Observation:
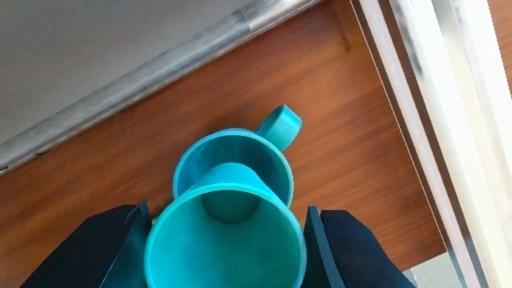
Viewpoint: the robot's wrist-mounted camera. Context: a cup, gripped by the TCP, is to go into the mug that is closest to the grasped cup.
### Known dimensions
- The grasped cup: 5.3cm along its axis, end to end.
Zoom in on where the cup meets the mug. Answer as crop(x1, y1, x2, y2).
crop(70, 58, 300, 288)
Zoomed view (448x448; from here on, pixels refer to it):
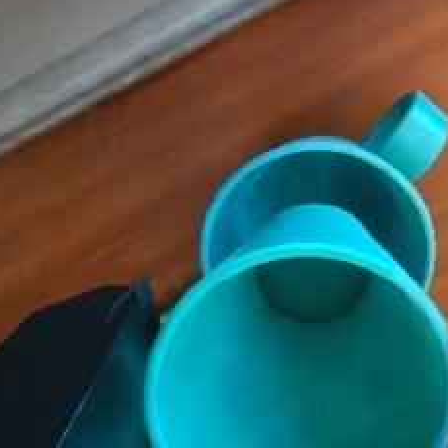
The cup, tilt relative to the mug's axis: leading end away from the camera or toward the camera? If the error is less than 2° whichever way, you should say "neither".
away
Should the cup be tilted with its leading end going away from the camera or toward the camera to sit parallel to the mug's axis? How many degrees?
toward, 7°
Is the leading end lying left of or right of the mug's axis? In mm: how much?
left, 1 mm
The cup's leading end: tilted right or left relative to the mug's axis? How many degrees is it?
left, 1°
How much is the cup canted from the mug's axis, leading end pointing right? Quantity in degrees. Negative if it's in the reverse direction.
-1
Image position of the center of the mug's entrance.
(319, 258)
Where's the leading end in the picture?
(314, 264)
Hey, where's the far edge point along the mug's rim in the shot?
(311, 354)
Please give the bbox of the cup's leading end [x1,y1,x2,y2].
[250, 203, 376, 324]
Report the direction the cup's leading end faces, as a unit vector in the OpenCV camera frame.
[-0.08, -0.14, 0.99]
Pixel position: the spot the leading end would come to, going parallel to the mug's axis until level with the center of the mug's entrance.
(314, 256)
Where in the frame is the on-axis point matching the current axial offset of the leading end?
(318, 266)
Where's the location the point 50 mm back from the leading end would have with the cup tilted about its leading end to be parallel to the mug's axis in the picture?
(300, 423)
